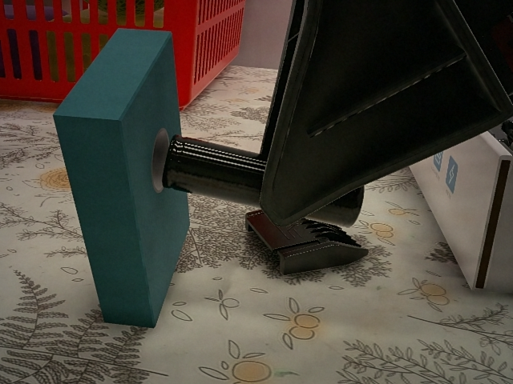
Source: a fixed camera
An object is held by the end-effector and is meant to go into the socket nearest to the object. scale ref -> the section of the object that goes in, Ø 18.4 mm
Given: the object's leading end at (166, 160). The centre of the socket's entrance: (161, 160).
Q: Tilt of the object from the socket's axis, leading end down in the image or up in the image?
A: Up
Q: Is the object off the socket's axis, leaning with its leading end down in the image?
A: No
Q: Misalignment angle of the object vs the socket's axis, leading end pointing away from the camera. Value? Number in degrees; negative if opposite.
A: -12
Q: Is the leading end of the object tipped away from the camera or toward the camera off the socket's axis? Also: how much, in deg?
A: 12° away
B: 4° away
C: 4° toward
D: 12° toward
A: D
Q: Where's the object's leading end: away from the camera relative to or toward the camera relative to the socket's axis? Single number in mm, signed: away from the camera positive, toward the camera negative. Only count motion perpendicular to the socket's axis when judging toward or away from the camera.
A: -7
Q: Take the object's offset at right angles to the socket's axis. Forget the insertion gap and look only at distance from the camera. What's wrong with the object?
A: Too close to the camera.
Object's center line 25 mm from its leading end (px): (239, 176)
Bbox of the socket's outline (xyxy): [152, 131, 168, 189]
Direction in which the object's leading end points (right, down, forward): [-0.97, -0.22, -0.10]
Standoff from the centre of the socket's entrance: 4 mm
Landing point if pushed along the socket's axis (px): (155, 159)
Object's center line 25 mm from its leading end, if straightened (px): (240, 166)
